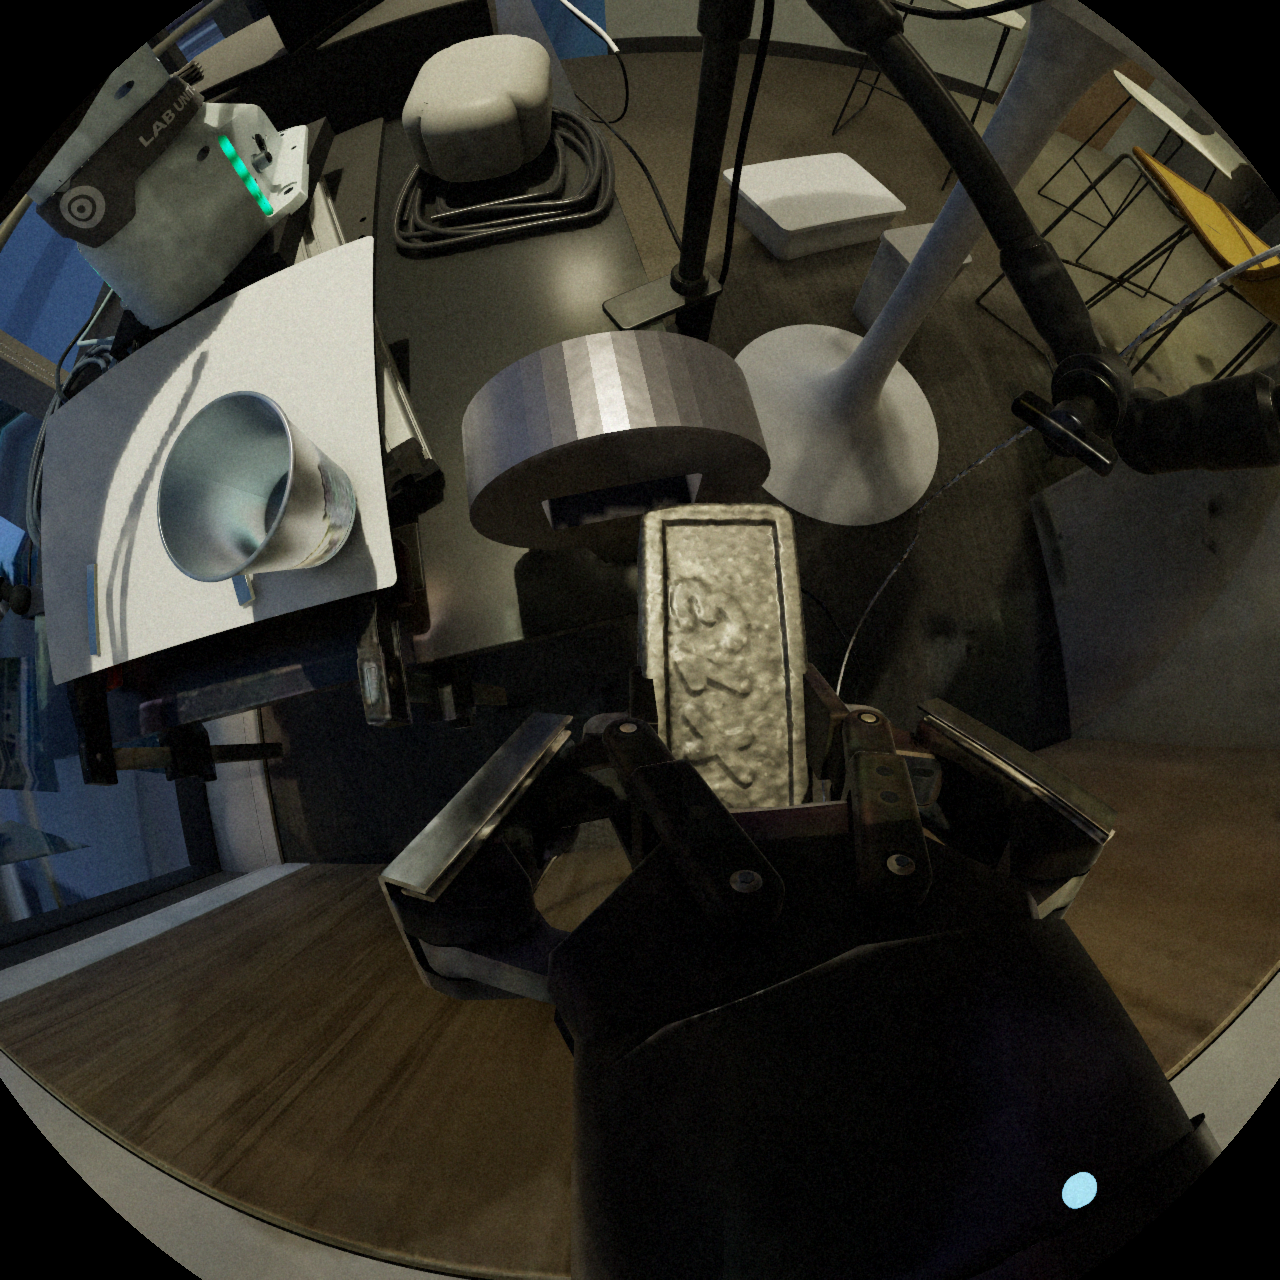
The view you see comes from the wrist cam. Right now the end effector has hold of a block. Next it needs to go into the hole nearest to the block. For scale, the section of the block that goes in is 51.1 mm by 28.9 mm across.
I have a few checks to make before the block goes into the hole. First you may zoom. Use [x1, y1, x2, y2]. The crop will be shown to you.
[430, 320, 960, 850]
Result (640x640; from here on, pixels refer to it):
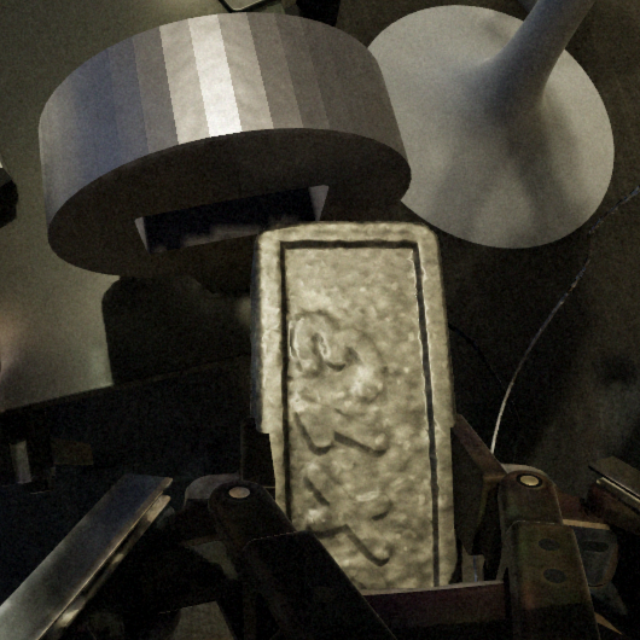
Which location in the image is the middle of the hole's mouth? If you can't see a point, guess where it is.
x=232, y=220
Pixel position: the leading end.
x=340, y=237
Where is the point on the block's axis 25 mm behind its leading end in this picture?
x=345, y=321
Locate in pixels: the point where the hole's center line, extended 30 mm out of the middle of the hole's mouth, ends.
x=251, y=318
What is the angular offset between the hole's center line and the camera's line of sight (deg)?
70
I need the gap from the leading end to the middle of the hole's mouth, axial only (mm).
11.9
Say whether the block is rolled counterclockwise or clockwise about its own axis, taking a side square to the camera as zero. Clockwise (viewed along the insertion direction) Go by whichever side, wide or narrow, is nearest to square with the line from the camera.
Clockwise
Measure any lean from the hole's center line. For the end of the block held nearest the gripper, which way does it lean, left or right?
left
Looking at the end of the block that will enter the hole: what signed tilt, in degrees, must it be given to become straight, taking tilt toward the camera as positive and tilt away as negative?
6°
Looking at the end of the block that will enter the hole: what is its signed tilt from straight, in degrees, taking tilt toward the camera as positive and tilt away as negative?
-6°
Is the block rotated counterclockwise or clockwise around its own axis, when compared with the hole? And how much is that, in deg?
1° clockwise
